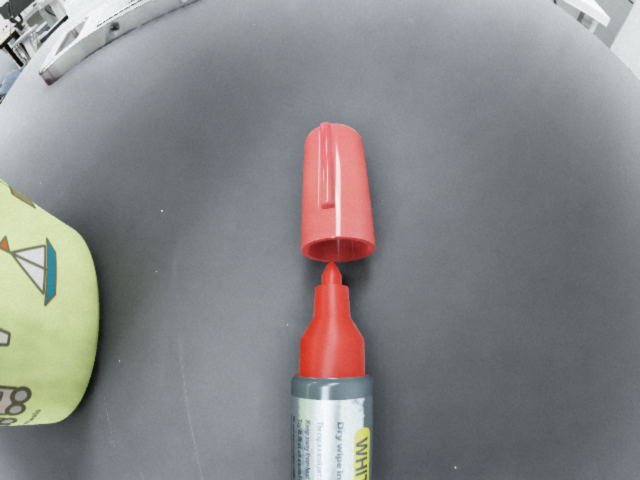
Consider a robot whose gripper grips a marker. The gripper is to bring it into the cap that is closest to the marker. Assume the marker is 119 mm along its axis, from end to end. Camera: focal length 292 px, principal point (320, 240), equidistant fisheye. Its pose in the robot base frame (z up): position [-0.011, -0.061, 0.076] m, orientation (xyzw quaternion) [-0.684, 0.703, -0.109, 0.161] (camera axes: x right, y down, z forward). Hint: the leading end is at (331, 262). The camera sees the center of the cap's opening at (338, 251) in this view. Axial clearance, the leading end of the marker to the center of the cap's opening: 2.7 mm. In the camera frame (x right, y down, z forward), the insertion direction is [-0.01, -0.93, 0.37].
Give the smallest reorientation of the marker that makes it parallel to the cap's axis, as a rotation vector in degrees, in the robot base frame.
[0, 0, 1]
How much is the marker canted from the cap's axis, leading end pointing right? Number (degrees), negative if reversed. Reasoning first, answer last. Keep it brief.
Leading end at (331, 262)
30 mm back along its center line: (332, 391)
If it were straight, that would be at (334, 391)
The difference has a component of 2.0 px left
At about 4.58 px/mm, that's 2.0 / 4.58 = 0.4 mm
Its back end leans asin(0.4 / 30) = 1° that way, so its leading end points right
=> +1
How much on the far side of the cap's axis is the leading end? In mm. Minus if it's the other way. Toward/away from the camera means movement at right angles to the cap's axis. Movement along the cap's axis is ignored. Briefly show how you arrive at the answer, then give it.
Leading end at (331, 262), cap at (338, 251)
Gap along the axis ≈ 2.7 mm
Pushed straight in, it lands at (331, 251)
Its miss has a component of 0.4 px closer to the camera
Scale that way ≈ 1.4 px/mm
Offset = 0.4 / 1.4 = 0.3 mm
=> -0.3
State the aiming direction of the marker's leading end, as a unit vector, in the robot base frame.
[1.00, -0.01, 0.00]
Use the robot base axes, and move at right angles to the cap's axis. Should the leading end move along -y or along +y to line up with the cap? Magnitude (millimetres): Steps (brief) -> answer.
Move right ≈ 1.7 mm, along [0.00, -1.00, -0.02]
Move farther from the camera ≈ 0.3 mm, along [0.00, 0.02, -1.00]
y: 1.7 × -1.0 + 0.3 × 0.02 = -1.7 mm
=> -y, 1.7 mm
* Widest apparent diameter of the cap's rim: 63 px
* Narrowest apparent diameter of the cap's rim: 21 px
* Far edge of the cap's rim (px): (338, 261)
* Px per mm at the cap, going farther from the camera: 1.4
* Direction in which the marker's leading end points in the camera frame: [0.00, -0.93, 0.38]
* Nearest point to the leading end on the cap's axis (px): (338, 262)
